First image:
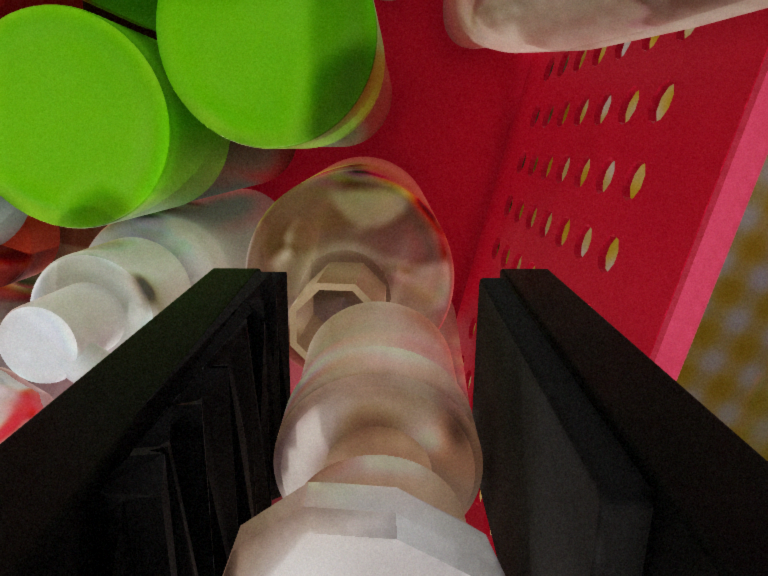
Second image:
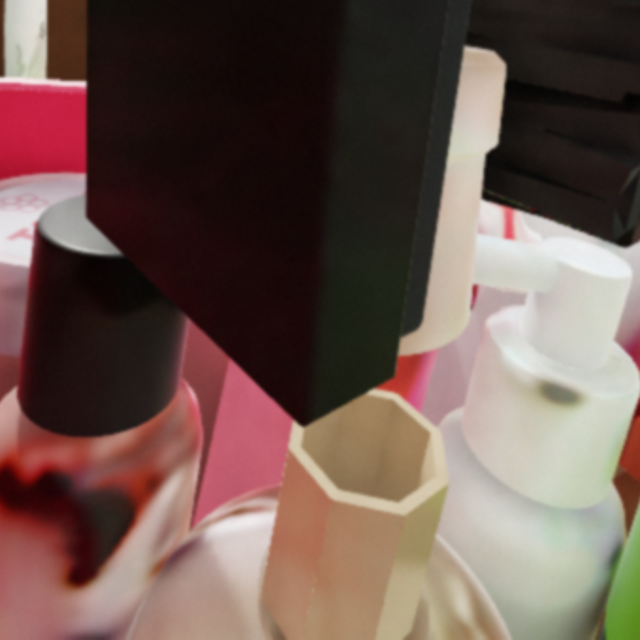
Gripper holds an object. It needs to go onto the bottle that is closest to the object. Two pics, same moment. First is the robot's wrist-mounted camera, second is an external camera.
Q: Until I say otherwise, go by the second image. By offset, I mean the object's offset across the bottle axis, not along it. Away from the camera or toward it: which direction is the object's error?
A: Toward the camera.
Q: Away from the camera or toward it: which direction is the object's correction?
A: Away from the camera.
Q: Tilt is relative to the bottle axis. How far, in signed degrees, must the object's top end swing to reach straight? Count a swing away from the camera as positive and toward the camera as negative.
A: -2°
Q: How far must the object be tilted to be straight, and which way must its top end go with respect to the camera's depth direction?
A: 2 degrees, top end toward the camera
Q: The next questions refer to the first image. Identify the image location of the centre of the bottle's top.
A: [335, 329]
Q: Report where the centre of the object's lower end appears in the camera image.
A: [379, 371]
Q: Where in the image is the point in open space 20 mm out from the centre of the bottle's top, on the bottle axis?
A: [321, 367]
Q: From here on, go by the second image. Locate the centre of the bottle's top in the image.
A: [367, 438]
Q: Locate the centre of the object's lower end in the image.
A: [350, 285]
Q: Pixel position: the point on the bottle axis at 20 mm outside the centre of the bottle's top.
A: [400, 289]
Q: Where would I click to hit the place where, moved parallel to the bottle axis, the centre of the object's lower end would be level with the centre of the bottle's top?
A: [310, 480]
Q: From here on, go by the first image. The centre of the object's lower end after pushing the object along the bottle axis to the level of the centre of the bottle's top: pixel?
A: [384, 326]
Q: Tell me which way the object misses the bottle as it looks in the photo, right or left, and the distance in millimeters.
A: Right, 9.3 millimeters
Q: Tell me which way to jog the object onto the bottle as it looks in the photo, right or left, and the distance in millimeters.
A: Left, 9.3 millimeters
